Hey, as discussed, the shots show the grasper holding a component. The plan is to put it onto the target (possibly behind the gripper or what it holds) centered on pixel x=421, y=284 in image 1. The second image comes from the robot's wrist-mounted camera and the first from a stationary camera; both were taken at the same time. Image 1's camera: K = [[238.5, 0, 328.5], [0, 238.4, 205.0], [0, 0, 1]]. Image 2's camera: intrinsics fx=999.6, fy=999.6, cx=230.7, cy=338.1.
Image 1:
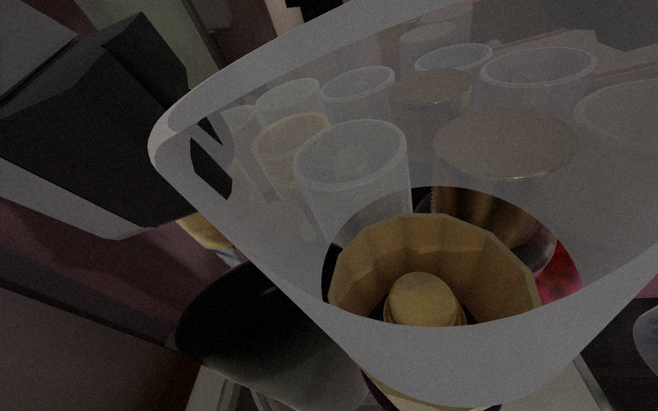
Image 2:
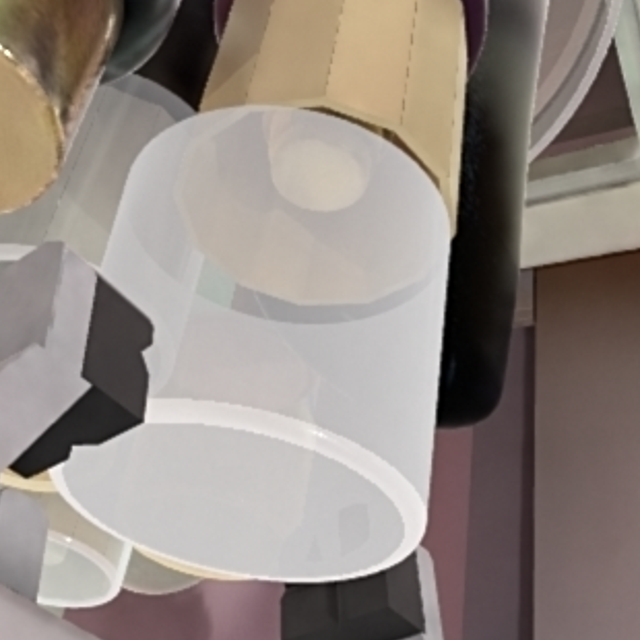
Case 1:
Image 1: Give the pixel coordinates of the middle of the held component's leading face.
(425, 262)

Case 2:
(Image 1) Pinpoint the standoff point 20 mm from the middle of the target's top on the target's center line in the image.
(420, 230)

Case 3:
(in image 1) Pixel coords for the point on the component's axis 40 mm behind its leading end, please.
(392, 70)

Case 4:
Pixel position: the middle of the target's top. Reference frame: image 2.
(311, 213)

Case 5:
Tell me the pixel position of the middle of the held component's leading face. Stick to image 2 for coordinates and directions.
(284, 227)

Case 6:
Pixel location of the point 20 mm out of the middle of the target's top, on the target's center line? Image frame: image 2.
(291, 312)

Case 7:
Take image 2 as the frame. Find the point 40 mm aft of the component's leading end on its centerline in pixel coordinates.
(236, 465)

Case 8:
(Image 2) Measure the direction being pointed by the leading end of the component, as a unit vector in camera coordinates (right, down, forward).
[0.18, -0.82, 0.54]

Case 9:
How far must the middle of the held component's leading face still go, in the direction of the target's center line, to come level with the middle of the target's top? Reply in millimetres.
4 mm

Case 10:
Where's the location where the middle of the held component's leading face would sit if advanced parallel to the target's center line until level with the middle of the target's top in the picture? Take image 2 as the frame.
(288, 210)

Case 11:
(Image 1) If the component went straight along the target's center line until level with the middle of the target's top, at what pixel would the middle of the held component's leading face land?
(425, 270)

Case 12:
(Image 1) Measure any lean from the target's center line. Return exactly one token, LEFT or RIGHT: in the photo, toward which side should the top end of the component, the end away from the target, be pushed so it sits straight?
RIGHT

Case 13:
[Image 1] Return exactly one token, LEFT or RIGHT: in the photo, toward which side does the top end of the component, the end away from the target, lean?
LEFT

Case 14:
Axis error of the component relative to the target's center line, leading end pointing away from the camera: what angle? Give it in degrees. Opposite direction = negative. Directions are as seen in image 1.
-1

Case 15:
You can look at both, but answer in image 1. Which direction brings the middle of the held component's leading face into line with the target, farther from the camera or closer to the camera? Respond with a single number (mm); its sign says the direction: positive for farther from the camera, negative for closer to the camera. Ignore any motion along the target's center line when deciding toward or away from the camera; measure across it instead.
-3
